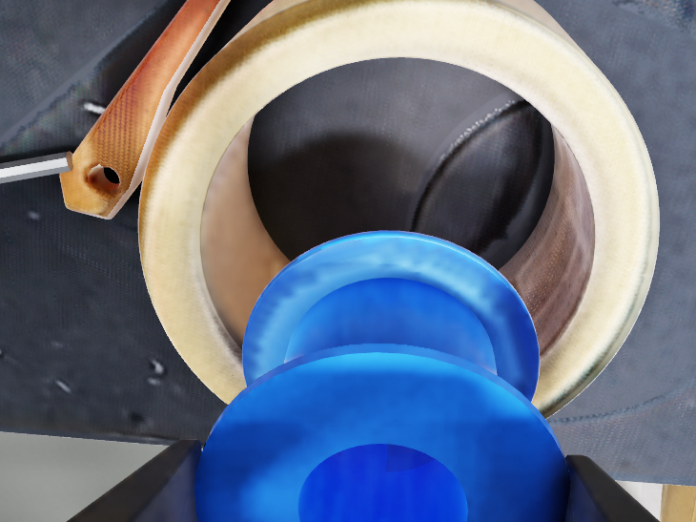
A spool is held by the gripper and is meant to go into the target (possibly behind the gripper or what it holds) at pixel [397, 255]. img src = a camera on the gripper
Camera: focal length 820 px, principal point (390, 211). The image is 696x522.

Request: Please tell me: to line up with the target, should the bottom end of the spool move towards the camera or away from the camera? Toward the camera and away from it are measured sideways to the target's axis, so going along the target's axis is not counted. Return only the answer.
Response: Towards
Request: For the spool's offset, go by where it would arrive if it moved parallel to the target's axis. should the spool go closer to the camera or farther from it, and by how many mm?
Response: closer to the camera, 6.2 mm
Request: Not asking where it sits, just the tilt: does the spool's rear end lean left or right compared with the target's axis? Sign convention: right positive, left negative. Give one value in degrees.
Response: 0.0
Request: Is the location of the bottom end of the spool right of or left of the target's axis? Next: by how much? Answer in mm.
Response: Left, 0.4 mm
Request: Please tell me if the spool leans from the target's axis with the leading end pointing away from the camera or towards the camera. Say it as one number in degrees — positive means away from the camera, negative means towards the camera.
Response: -1.5
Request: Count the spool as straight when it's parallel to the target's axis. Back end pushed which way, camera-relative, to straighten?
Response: Toward the camera.
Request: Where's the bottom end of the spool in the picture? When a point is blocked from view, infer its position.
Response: (390, 362)
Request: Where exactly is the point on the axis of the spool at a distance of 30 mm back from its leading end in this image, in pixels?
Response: (385, 489)
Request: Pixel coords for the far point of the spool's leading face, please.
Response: (386, 476)
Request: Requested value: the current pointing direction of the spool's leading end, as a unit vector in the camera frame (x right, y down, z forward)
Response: [0.03, -0.41, 0.91]
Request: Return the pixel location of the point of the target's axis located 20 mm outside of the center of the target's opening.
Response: (395, 304)
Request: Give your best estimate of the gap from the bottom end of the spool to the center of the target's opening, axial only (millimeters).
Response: 29.0 mm
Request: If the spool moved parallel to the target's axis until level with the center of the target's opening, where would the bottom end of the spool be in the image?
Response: (394, 282)
